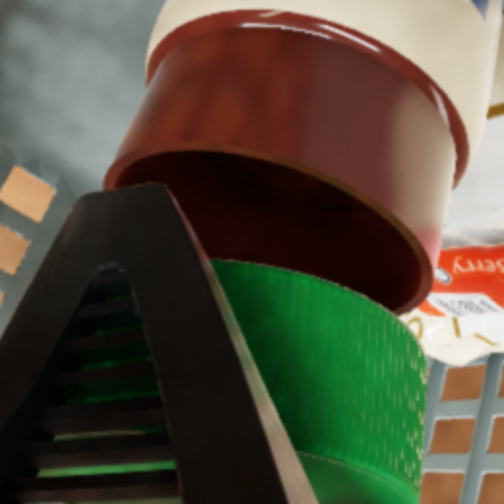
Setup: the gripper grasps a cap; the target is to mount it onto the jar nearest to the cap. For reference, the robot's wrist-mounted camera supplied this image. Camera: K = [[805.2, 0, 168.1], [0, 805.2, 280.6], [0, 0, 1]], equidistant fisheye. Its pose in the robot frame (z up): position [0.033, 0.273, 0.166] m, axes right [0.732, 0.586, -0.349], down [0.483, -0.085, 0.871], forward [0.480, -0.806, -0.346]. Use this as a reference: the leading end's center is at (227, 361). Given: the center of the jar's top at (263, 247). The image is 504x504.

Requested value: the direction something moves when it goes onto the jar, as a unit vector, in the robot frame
[0.00, 0.00, -1.00]
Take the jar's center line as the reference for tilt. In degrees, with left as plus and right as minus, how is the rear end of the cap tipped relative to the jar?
-12°
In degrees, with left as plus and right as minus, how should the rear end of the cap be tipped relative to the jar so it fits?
+12°
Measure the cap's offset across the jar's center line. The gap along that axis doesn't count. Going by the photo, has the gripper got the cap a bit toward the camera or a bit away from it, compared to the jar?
A bit away from the camera, 8.0 mm.
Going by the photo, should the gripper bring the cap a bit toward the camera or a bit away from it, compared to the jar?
A bit toward the camera, 8.0 mm.
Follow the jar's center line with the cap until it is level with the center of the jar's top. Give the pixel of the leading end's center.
(260, 266)
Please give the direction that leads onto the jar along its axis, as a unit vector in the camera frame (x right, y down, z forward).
[0.35, -0.87, 0.35]
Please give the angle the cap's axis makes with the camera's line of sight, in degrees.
66°
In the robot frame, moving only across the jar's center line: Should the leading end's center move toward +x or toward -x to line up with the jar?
-x
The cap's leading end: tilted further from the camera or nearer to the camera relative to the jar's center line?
Further
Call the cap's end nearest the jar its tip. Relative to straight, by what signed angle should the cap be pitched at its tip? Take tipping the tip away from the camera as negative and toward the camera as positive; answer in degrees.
+8°
